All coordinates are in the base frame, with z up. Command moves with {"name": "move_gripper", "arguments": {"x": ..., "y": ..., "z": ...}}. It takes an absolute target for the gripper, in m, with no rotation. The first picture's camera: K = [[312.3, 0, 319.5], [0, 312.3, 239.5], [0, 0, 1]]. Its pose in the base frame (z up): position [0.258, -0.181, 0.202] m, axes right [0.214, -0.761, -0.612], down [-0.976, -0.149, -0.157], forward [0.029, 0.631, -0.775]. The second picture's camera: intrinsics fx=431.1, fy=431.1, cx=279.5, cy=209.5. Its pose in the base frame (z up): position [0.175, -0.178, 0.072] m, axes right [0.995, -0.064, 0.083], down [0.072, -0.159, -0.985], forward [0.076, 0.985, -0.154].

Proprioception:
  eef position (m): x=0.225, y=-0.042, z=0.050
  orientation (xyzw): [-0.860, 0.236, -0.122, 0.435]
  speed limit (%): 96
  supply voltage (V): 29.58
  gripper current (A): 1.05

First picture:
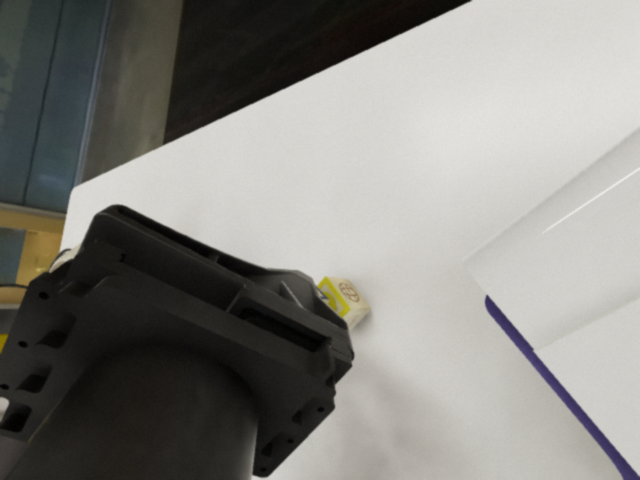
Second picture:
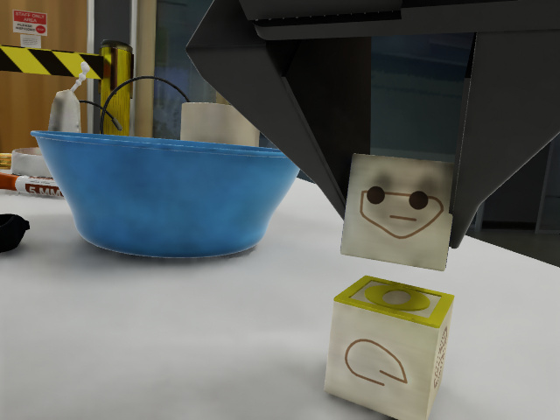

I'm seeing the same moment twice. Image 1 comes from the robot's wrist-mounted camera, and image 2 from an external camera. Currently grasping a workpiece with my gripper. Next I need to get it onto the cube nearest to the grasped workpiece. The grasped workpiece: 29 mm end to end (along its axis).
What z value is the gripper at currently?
0.050
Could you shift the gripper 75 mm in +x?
{"name": "move_gripper", "arguments": {"x": 0.300, "y": -0.042, "z": 0.050}}
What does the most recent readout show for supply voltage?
29.58 V
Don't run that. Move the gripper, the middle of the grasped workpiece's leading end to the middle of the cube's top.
{"name": "move_gripper", "arguments": {"x": 0.225, "y": -0.049, "z": 0.039}}
